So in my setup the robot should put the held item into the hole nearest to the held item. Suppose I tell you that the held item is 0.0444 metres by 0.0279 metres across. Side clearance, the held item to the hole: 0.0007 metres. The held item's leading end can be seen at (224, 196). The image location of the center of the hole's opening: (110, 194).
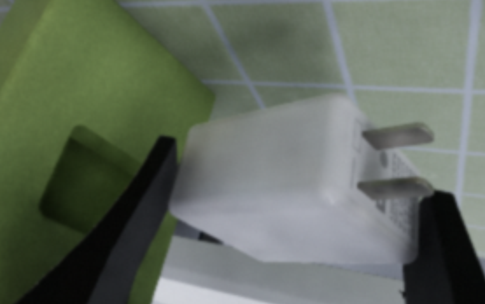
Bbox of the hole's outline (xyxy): [34, 120, 168, 259]
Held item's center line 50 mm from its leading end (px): (375, 181)
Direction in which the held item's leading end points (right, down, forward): [-0.75, 0.19, 0.63]
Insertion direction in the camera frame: [-0.82, 0.07, 0.56]
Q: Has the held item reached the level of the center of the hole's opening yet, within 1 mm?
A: No
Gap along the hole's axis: 36.1 mm
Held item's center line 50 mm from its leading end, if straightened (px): (386, 204)
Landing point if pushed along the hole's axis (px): (140, 191)
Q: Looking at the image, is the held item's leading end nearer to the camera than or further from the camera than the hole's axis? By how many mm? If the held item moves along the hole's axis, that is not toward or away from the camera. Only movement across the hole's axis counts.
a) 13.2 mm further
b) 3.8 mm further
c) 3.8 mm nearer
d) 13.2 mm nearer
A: a
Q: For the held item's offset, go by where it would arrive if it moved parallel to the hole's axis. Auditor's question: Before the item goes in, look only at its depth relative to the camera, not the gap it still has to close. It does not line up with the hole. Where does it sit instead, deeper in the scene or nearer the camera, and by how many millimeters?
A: Deeper in the scene, 13.2 mm
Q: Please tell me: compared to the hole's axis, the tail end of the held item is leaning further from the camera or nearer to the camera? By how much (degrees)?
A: Nearer, 6.8 degrees
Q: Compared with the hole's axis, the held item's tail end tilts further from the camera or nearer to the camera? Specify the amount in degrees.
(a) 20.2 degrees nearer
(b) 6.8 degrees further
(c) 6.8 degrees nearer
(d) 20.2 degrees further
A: c
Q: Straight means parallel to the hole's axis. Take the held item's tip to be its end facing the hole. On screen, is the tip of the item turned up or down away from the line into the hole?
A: down
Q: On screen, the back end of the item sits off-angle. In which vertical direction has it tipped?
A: Up
